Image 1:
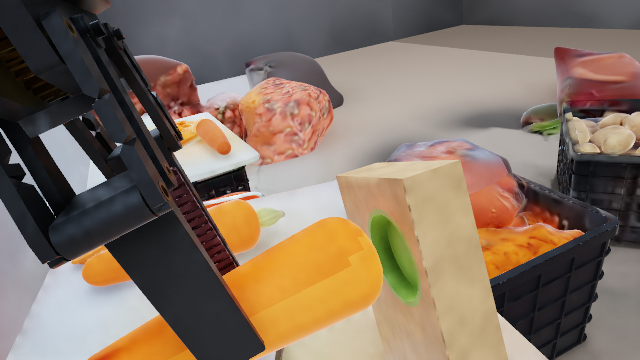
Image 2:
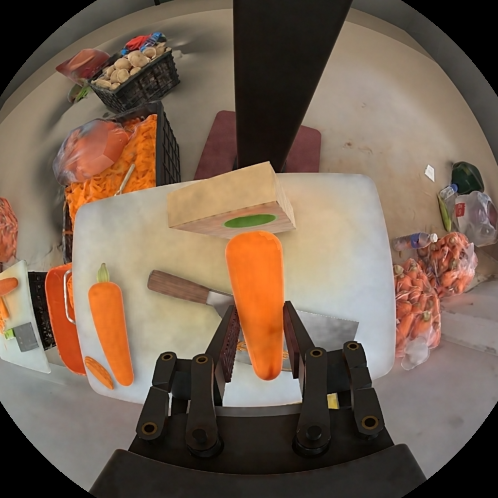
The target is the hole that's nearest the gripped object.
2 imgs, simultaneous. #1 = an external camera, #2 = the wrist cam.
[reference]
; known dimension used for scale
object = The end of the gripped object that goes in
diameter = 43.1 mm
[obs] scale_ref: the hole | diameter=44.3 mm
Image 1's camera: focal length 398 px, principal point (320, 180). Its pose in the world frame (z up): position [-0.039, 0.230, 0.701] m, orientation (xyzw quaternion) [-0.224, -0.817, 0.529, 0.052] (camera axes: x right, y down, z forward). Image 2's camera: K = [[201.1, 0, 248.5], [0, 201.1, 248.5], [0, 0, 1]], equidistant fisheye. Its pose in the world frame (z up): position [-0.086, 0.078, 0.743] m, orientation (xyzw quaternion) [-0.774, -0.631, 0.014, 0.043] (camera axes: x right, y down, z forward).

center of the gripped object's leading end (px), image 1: (371, 248)
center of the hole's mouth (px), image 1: (391, 257)
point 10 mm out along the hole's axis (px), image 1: (374, 264)
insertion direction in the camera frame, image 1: [0.92, -0.29, 0.27]
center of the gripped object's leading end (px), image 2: (251, 231)
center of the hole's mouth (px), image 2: (250, 221)
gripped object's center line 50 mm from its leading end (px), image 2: (258, 292)
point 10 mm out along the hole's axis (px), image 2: (251, 233)
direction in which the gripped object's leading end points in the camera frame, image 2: [-0.13, -0.99, -0.07]
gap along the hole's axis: 10.1 mm
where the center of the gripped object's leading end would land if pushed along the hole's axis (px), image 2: (249, 219)
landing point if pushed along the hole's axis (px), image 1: (389, 241)
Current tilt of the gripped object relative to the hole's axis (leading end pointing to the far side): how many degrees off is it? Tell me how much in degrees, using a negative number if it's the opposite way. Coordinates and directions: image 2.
-8
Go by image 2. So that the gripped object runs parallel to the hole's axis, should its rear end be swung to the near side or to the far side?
near side
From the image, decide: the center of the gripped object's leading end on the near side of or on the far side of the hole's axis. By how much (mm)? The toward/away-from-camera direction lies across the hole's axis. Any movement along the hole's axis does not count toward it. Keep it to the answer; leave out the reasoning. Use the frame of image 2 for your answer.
near side, 8.7 mm
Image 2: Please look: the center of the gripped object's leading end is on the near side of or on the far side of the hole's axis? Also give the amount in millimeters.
near side, 8.7 mm
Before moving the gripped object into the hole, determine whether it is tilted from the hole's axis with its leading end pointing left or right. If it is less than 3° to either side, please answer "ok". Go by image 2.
ok
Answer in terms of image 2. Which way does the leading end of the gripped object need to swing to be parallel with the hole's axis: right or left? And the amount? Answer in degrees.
left, 1°
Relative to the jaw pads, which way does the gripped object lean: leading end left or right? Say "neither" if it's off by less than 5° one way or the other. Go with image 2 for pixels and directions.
neither
